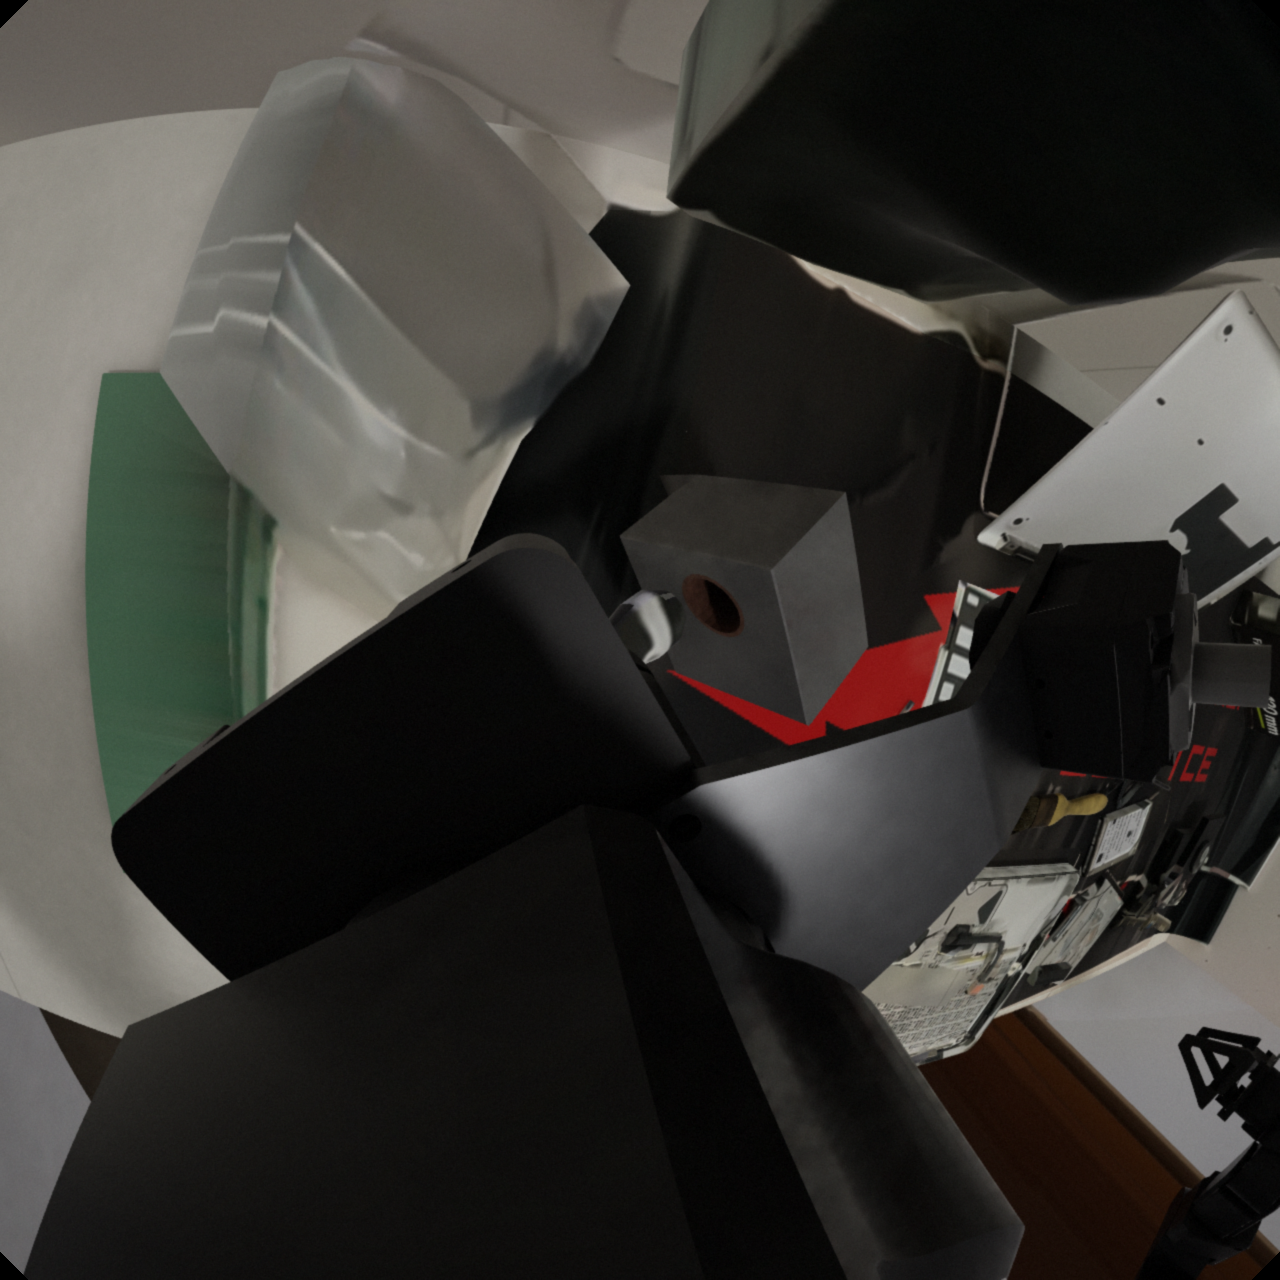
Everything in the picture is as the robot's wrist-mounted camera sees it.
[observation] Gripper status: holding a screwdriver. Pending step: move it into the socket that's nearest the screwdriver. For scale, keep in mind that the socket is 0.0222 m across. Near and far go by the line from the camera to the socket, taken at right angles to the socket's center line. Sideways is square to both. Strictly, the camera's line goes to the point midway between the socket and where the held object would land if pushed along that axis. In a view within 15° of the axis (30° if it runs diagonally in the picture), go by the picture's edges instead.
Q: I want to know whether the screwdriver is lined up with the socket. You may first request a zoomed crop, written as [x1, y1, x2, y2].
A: [590, 480, 770, 660]
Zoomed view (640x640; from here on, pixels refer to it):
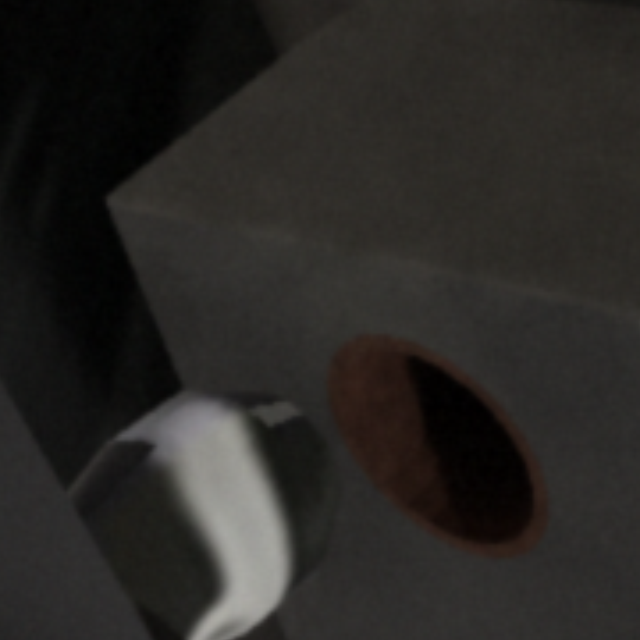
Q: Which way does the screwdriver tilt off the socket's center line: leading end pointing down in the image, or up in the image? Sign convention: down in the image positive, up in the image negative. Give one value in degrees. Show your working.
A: Leading end at (281, 457)
10 mm back along its center line: (205, 516)
If it were straight, that would be at (207, 526)
The difference has a component of 8.9 px up in the image
At about 11.57 px/mm, that's 8.9 / 11.57 = 0.8 mm
Its rear end leans asin(0.8 / 10) = 5° that way, so its leading end points down in the image
Final answer: 5
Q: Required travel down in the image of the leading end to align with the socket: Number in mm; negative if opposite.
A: 9.1
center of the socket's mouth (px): (435, 449)
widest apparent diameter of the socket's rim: 243 px
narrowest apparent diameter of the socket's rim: 128 px
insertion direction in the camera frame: [0.66, -0.62, 0.42]
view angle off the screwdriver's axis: 56 deg
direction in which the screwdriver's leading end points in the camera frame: [0.68, -0.53, 0.50]
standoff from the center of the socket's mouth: 12.5 mm
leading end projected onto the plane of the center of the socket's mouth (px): (368, 375)
